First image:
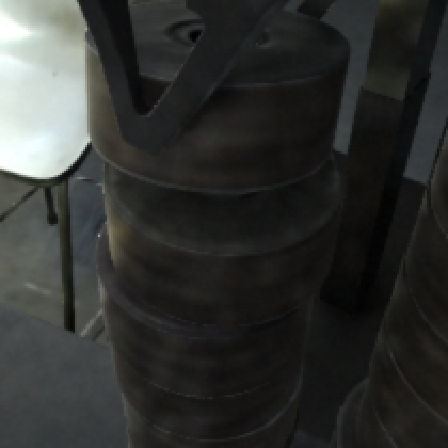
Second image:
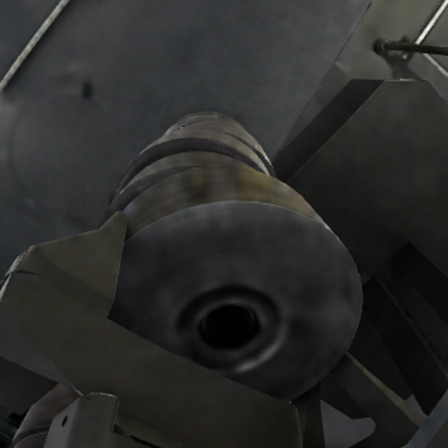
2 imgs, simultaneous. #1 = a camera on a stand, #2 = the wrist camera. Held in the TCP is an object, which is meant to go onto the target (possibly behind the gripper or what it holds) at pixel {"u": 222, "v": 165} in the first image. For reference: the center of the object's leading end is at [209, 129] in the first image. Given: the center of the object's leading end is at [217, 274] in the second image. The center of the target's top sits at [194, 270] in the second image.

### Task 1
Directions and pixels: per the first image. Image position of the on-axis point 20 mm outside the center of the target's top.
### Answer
[223, 124]
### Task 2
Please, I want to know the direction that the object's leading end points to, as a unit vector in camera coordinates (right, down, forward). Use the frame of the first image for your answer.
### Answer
[-0.03, 0.87, 0.49]
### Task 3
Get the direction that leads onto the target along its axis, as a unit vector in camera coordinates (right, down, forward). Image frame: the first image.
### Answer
[0.03, 0.80, 0.61]
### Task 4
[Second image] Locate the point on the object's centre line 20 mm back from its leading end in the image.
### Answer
[223, 299]
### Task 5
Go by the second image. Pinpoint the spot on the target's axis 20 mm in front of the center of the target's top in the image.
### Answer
[191, 291]
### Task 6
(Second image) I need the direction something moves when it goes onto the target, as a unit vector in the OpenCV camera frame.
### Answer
[-0.01, -0.08, 1.00]
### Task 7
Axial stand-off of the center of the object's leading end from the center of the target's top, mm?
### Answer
11.0 mm
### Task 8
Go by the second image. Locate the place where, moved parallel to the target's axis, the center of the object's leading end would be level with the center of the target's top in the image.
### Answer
[217, 263]
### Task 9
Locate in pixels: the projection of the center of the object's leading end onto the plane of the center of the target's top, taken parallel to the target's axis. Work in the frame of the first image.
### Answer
[208, 151]
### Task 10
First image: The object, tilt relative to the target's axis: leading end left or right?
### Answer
left
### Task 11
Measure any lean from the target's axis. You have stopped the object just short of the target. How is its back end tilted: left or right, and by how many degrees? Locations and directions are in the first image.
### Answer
Right, 3°
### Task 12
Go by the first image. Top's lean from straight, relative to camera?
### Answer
8° away from the camera.
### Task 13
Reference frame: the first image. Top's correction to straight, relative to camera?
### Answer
8° toward the camera.
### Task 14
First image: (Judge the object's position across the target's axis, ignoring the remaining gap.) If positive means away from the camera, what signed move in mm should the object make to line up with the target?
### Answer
-9.6 mm
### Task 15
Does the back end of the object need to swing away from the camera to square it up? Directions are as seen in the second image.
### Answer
No
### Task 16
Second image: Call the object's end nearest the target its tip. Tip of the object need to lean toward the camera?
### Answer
No
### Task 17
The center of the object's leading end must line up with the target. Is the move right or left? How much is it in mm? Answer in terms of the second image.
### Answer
left, 10.0 mm
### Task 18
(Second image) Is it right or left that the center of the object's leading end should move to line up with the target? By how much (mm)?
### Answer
left, 10.0 mm
